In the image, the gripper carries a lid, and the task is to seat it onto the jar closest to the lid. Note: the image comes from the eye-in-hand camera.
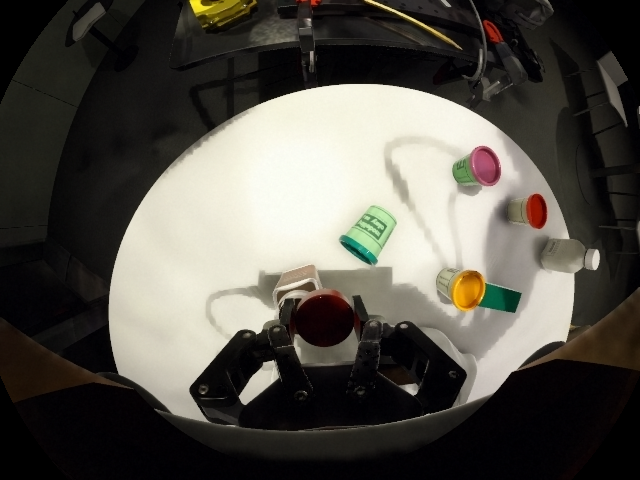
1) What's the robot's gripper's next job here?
Shift the lid 20.3 mm left and 4.1 mm away from the camera. Then guide it straight on.
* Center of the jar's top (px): (298, 317)
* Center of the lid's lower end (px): (324, 314)
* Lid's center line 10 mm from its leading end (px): (324, 319)
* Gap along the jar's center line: 4.3 mm
